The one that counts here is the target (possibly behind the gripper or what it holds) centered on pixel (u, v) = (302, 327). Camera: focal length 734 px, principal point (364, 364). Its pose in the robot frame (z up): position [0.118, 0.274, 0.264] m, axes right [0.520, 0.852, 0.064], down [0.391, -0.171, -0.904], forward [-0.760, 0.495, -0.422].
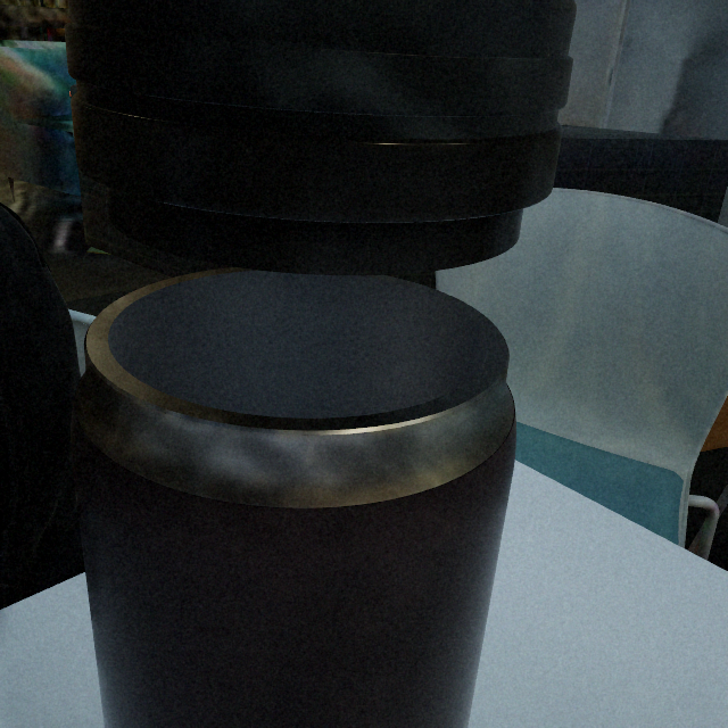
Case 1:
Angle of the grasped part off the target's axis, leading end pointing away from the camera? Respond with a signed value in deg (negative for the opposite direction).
-0.2
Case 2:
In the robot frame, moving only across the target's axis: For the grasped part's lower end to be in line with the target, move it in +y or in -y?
-y
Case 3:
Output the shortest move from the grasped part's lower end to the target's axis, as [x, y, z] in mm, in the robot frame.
[-2.7, -1.1, 0.0]
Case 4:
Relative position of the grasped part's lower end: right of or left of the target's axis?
Right
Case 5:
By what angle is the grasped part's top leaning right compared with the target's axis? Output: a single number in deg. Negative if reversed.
-0.1
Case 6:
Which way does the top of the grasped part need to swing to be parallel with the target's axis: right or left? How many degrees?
Right, 0.1 degrees
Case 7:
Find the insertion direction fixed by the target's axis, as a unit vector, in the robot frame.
[0.00, 0.00, -1.00]
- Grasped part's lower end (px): (318, 212)
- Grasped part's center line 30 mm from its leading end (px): (325, 23)
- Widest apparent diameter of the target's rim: 381 px
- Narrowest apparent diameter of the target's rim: 148 px
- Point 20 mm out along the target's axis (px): (305, 223)
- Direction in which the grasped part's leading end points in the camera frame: [-0.06, 0.91, 0.42]
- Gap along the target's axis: 0.023 m
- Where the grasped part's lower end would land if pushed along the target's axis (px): (314, 331)
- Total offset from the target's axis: 0.003 m
